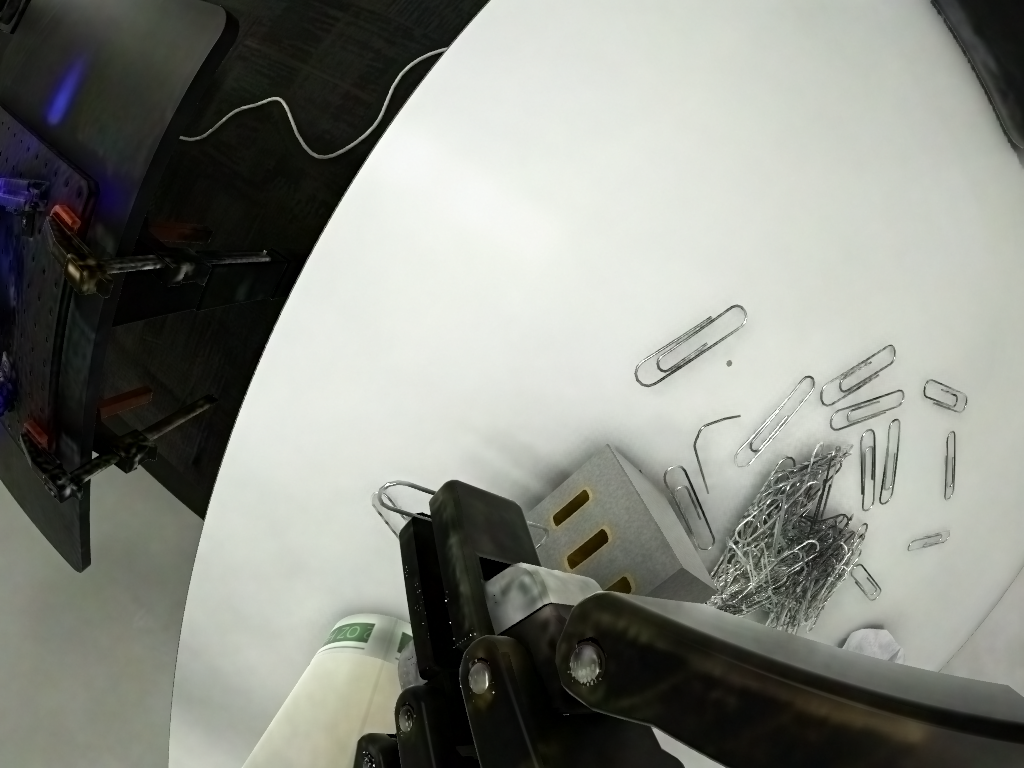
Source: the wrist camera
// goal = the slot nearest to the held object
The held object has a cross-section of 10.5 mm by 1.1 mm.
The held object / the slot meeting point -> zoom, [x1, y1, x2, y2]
[520, 500, 660, 640]
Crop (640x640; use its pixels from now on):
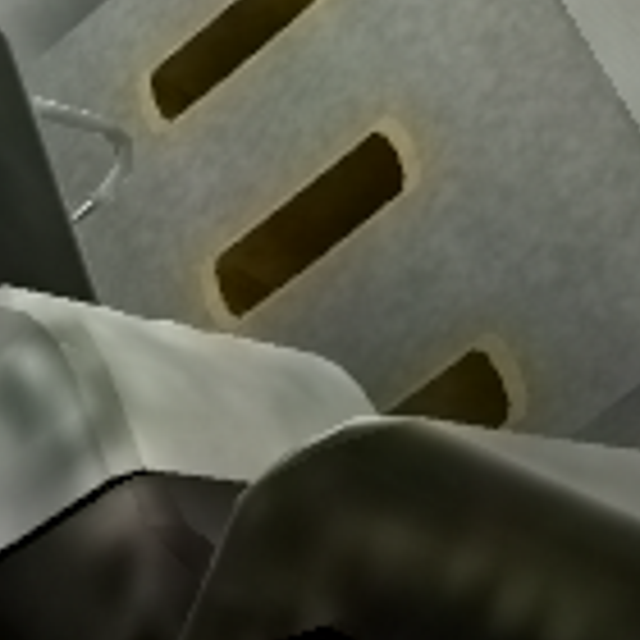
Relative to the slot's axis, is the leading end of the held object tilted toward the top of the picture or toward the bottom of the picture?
Up
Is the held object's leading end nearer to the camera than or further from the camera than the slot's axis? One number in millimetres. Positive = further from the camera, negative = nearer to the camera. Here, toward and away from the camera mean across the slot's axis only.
-1.2
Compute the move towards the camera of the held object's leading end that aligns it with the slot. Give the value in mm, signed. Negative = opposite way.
-1.2
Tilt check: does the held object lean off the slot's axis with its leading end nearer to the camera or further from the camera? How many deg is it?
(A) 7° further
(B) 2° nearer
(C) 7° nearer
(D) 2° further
A
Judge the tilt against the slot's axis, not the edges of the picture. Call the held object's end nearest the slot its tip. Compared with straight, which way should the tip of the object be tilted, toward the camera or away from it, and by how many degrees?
Toward the camera, 7°
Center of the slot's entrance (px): x=307, y=225
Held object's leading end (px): x=113, y=194
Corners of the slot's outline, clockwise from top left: x=209, y=262, x=383, y=123, x=412, y=185, x=231, y=326
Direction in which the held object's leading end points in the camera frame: [0.74, 0.41, 0.53]
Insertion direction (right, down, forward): [0.70, 0.59, 0.40]
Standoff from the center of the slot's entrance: 15.9 mm
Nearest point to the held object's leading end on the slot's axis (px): x=144, y=124
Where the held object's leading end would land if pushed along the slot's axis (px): x=281, y=292
